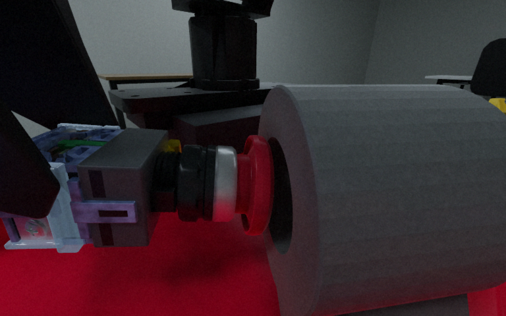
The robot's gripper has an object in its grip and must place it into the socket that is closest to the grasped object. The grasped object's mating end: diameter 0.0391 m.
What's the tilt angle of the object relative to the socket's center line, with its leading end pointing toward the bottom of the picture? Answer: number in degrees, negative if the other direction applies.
5
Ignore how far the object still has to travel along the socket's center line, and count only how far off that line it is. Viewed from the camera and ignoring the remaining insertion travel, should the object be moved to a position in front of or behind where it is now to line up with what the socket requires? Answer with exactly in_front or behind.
in_front
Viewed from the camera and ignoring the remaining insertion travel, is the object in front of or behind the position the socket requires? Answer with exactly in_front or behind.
behind
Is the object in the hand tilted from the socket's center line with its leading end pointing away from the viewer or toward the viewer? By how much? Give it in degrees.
Away, 3 degrees
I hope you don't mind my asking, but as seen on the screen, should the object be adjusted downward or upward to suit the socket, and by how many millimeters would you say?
Downward, 3.7 mm
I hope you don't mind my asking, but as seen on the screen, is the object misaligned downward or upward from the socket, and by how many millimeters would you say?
Upward, 3.7 mm
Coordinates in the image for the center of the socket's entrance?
x=274, y=193
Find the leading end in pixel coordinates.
x=265, y=184
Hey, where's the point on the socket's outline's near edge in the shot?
x=291, y=193
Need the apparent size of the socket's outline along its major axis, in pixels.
118 px
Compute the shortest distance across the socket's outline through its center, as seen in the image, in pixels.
28 px
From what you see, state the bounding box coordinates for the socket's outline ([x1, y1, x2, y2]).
[262, 136, 292, 254]
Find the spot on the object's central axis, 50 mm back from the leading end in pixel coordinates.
x=132, y=180
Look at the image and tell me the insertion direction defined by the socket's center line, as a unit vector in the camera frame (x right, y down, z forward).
[0.99, -0.05, 0.15]
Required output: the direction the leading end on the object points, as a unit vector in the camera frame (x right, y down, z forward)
[0.98, 0.05, 0.18]
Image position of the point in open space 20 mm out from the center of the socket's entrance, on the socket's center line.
x=218, y=197
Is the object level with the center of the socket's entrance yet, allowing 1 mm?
Yes
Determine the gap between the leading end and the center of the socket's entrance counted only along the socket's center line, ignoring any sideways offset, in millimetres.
0.9 mm
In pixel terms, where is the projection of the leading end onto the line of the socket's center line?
x=271, y=193
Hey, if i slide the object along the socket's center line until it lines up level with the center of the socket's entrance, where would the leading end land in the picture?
x=267, y=184
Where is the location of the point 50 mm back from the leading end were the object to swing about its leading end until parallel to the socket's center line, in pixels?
x=134, y=193
